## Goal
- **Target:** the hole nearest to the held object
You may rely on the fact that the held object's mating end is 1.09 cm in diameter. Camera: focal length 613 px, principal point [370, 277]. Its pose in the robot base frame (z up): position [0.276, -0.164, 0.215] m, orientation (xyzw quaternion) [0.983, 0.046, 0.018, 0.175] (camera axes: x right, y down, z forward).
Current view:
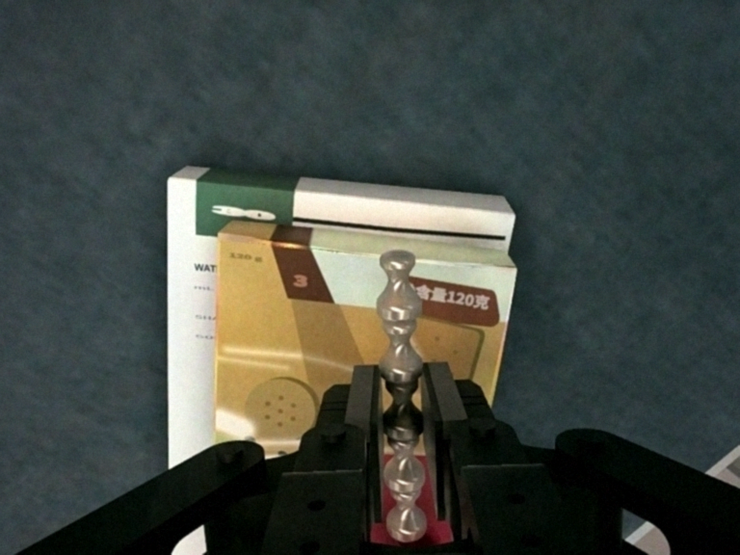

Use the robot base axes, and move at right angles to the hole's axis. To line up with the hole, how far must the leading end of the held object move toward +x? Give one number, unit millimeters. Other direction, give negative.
+3.6
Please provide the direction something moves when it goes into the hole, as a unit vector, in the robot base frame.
[0.00, -1.00, 0.00]
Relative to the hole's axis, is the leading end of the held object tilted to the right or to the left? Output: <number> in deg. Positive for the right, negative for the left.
+8
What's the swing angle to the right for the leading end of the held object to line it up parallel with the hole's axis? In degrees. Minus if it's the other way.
-8
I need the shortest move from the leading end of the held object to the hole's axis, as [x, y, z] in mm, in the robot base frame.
[3.6, 0.0, 0.4]
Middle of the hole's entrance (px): [418, 537]
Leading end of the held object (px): [406, 529]
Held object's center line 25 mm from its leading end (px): [404, 452]
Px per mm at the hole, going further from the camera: 2.6
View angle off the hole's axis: 48°
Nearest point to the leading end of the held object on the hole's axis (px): [419, 531]
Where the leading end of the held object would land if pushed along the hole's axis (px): [405, 536]
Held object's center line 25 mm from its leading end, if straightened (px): [418, 453]
